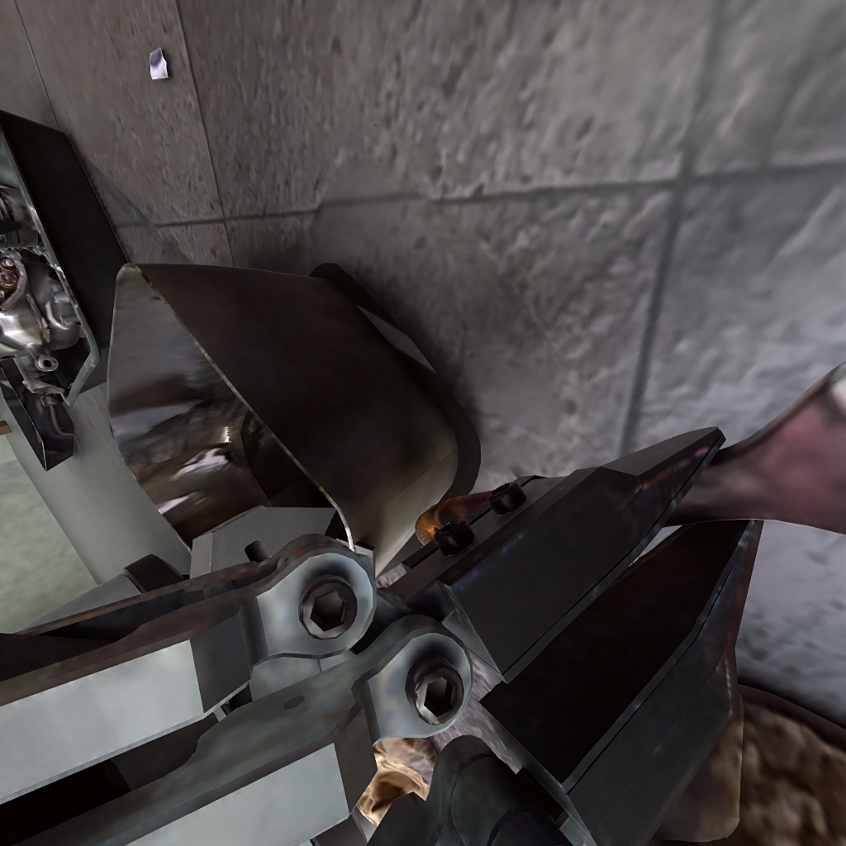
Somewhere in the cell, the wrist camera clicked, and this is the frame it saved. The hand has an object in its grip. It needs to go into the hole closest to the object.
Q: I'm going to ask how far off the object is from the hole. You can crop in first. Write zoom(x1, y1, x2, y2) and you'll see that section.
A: zoom(140, 400, 460, 720)
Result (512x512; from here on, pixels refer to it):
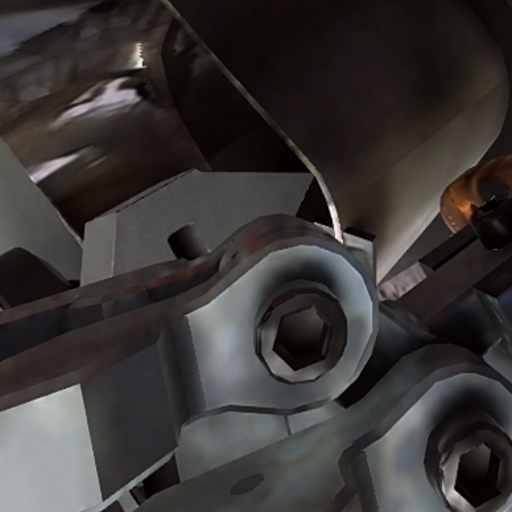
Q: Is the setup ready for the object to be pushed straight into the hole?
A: No. Tilt the object's back end 7.1 degrees further from the camera, pivoting on its leading end. Move the object 3.1 mm further from the camera. Then guide it straight in.
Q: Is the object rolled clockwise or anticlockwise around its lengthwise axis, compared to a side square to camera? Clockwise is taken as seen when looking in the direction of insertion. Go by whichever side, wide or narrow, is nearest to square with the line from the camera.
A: Anticlockwise
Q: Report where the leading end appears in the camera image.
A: [453, 212]
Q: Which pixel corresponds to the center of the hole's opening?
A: [193, 253]
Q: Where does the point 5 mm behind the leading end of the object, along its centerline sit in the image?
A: [465, 210]
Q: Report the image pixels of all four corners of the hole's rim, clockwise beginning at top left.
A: [165, 237], [193, 220], [220, 268], [192, 287]
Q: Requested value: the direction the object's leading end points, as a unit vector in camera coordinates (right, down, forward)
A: [-0.54, 0.30, 0.78]
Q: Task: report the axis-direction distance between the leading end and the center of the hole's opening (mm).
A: 172.7
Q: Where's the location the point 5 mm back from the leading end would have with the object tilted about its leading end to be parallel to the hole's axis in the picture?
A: [467, 209]
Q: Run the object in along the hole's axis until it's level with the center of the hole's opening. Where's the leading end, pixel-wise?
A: [185, 255]
